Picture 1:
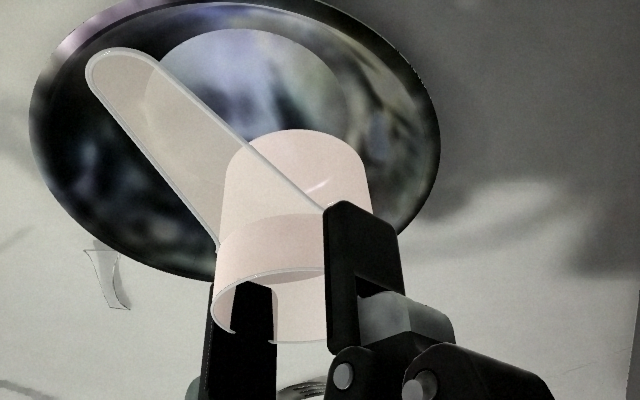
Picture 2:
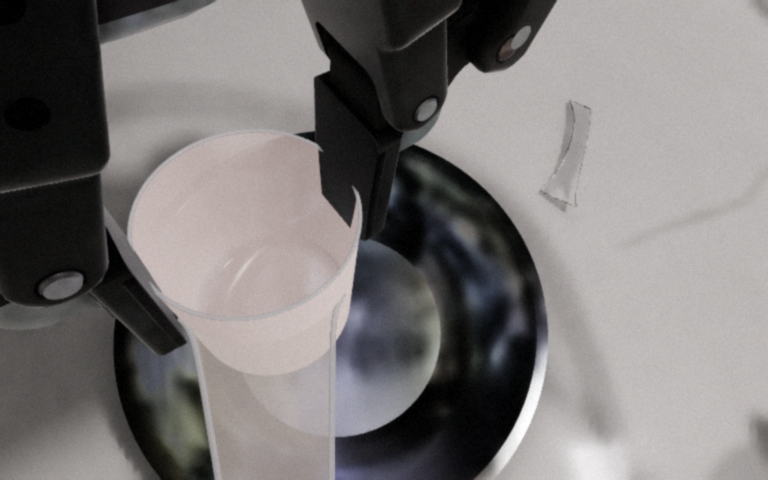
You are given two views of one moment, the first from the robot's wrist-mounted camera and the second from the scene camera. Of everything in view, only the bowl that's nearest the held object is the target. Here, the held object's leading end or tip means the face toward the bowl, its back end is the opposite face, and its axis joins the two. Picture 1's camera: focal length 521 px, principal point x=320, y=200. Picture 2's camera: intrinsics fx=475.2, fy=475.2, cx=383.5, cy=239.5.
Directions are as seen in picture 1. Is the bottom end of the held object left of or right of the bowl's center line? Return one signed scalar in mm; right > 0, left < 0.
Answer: 17.3
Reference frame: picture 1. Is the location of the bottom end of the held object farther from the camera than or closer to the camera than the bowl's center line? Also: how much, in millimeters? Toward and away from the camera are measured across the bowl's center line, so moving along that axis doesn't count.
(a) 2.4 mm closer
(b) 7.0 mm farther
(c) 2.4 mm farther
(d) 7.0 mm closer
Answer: d
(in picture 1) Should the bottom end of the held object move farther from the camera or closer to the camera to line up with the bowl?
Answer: farther
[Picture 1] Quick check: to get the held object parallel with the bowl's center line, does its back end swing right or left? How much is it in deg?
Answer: 2° left
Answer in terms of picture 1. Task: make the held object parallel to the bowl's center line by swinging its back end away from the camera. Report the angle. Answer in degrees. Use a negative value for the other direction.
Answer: -7
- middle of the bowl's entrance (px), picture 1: x=242, y=175
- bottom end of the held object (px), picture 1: x=295, y=172
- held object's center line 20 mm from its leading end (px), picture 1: x=297, y=224
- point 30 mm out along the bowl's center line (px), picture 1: x=236, y=247
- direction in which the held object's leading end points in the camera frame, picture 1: [-0.06, -0.81, 0.58]
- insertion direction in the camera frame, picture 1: [-0.04, -0.74, 0.67]
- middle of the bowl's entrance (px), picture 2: x=338, y=304
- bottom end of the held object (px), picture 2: x=275, y=303
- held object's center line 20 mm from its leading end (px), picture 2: x=266, y=273
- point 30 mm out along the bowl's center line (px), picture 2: x=337, y=271
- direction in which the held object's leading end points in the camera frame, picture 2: [-0.08, 0.51, 0.86]
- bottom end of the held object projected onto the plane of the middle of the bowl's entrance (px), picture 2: x=277, y=307
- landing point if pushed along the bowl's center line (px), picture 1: x=295, y=162
